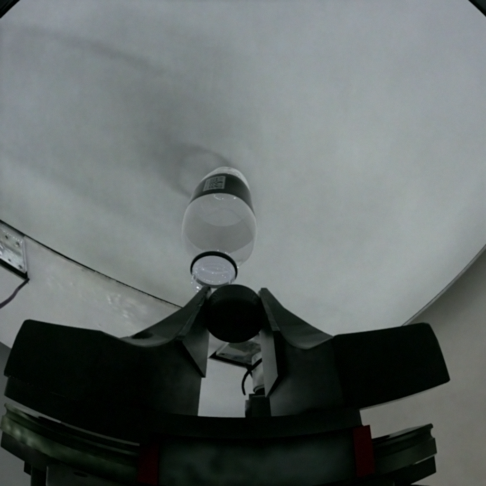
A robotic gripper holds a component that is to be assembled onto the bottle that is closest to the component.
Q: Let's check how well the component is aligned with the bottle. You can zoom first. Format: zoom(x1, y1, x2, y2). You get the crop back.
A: zoom(170, 200, 320, 350)
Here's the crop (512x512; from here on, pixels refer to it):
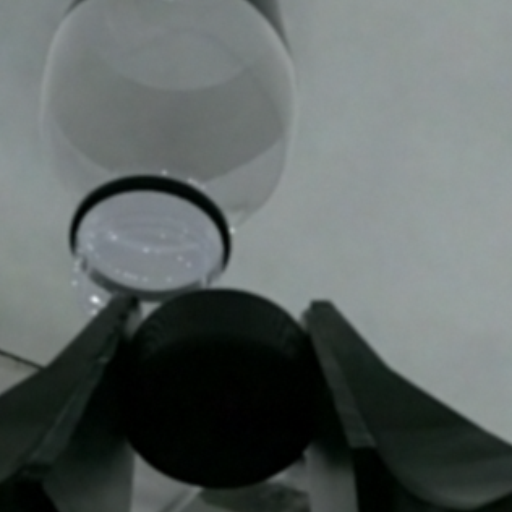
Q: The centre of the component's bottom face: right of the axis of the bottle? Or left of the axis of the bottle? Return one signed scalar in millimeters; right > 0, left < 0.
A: 13.6
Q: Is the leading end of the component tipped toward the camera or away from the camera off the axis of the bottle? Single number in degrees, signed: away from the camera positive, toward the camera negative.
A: 15
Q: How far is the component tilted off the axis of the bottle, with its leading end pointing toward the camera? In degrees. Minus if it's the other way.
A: -15
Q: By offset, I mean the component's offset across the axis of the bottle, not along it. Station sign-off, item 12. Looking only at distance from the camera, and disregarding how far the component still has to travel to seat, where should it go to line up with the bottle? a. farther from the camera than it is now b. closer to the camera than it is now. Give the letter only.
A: a
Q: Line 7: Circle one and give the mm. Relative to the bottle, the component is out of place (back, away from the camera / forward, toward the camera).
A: Forward, toward the camera, 2.9 mm
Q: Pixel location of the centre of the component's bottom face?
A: (220, 366)
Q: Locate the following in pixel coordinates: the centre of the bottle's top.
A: (143, 299)
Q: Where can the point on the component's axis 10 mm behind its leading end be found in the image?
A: (219, 404)
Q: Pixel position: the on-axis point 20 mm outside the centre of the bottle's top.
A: (133, 388)
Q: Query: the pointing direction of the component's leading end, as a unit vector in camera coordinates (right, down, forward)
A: [-0.01, -0.36, 0.93]
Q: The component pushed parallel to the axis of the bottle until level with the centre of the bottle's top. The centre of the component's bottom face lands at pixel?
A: (221, 293)
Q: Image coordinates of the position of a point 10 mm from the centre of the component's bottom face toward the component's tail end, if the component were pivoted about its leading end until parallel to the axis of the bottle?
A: (219, 416)
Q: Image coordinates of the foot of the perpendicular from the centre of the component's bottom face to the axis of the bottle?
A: (135, 372)
